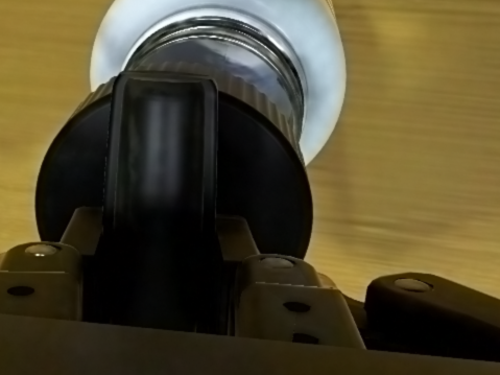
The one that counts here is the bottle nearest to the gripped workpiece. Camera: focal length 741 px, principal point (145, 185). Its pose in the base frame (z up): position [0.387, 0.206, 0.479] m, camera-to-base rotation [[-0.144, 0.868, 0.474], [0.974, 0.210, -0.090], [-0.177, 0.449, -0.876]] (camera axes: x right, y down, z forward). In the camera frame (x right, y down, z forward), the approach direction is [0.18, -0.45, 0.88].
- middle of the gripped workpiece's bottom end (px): (177, 184)
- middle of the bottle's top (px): (204, 125)
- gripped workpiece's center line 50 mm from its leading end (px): (159, 275)
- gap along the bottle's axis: 36.4 mm
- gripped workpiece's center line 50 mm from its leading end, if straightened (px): (144, 290)
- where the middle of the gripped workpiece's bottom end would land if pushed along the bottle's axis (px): (193, 132)

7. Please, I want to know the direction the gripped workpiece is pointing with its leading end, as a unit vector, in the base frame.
[0.09, -0.05, -0.99]

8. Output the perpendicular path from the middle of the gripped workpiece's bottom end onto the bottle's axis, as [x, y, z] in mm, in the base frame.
[-3.0, 2.7, 0.0]

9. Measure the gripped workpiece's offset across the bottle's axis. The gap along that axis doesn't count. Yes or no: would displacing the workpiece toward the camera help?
Yes

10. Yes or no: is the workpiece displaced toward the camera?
No

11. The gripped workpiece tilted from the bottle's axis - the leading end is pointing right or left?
left

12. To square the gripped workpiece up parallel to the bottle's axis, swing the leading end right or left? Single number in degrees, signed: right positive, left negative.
2

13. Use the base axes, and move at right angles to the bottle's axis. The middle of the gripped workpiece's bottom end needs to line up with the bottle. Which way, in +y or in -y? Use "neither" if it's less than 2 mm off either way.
+y

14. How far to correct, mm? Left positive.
-2.5 mm

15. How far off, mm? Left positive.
2.5 mm

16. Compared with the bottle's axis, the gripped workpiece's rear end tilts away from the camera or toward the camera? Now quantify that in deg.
toward, 5 deg

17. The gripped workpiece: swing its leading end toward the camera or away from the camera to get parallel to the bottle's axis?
toward
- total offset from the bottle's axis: 4.0 mm
